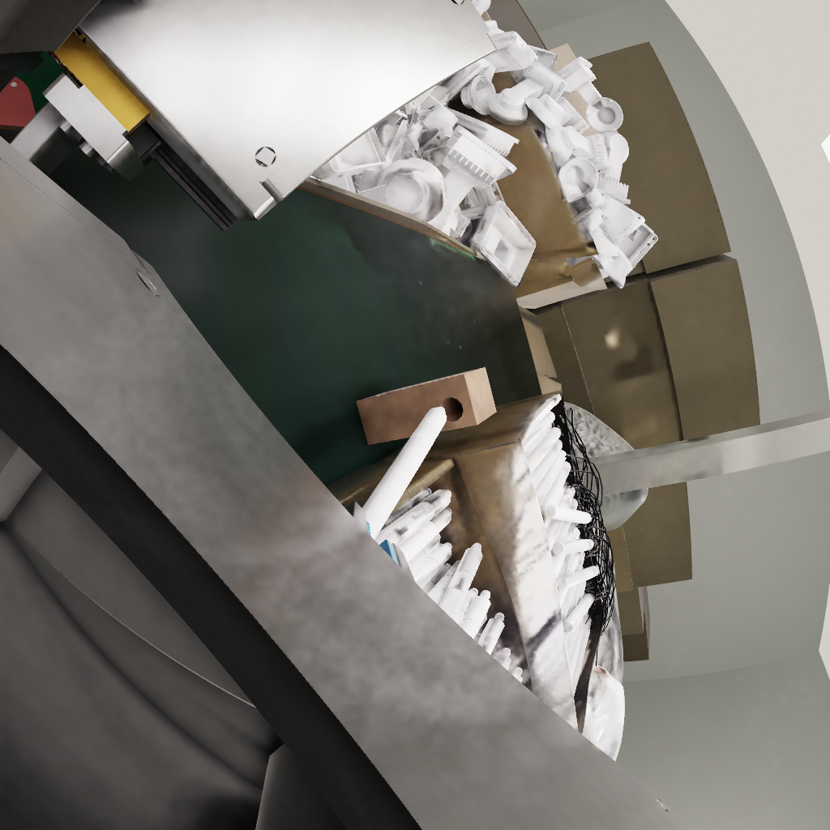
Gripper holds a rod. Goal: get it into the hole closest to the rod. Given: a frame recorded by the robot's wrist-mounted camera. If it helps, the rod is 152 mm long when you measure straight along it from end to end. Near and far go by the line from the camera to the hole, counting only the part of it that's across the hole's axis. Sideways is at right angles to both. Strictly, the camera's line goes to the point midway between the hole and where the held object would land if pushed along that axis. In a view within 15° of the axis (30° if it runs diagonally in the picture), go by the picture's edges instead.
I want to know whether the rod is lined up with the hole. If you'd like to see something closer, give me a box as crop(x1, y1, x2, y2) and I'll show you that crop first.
crop(380, 340, 480, 440)
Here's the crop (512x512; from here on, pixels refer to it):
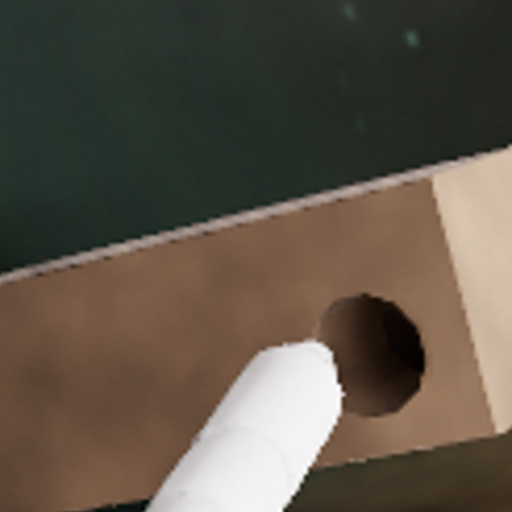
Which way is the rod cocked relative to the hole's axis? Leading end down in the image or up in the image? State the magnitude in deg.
Up, 15 degrees
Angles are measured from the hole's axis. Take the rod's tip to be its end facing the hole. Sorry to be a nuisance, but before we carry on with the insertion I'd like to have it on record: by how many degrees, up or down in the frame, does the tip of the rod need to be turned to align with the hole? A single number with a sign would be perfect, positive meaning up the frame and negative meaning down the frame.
-15°
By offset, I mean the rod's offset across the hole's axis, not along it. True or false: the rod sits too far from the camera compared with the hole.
False
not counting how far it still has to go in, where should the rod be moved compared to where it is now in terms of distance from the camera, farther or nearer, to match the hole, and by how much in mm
farther, 5.4 mm
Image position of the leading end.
(311, 361)
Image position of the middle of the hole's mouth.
(366, 356)
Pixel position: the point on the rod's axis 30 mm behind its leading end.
(232, 484)
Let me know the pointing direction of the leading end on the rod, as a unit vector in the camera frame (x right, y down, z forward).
[0.32, -0.43, 0.85]
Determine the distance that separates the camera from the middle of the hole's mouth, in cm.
27.4 cm
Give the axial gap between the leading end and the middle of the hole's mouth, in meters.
0.0244 m
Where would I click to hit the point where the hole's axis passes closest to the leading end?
(283, 398)
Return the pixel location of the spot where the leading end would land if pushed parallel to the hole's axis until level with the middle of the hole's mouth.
(393, 322)
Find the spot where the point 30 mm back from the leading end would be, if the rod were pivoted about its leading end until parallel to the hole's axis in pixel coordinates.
(189, 420)
